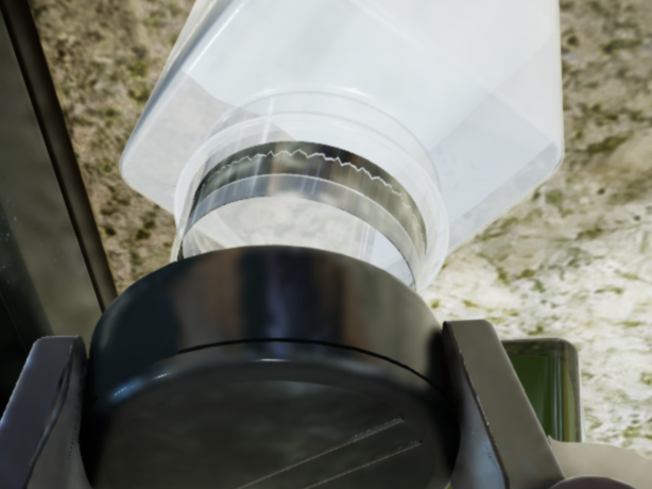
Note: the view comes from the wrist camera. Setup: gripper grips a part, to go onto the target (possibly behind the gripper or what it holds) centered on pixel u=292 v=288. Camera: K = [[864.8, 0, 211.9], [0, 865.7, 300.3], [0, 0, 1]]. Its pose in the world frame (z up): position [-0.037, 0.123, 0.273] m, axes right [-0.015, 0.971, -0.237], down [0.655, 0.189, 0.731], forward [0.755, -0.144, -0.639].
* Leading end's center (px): [265, 362]

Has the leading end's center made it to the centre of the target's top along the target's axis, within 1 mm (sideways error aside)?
No
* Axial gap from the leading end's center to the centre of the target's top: 29.1 mm
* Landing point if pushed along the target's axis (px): [297, 235]
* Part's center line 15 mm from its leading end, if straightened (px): [244, 442]

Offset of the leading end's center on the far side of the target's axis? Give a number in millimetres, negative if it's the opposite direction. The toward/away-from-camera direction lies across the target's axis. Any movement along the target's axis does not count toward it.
-13.8

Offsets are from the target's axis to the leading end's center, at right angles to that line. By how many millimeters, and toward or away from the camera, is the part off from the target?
13.8 mm toward the camera.

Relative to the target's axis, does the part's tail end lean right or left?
Right

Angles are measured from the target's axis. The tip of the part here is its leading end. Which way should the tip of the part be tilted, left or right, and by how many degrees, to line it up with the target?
Right, 13 degrees

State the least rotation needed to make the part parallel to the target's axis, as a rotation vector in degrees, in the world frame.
[13, -1, 0]

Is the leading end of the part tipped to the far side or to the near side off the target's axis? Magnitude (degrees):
0°

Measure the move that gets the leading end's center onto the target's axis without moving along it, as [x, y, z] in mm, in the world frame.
[13.9, 0.4, 0.0]
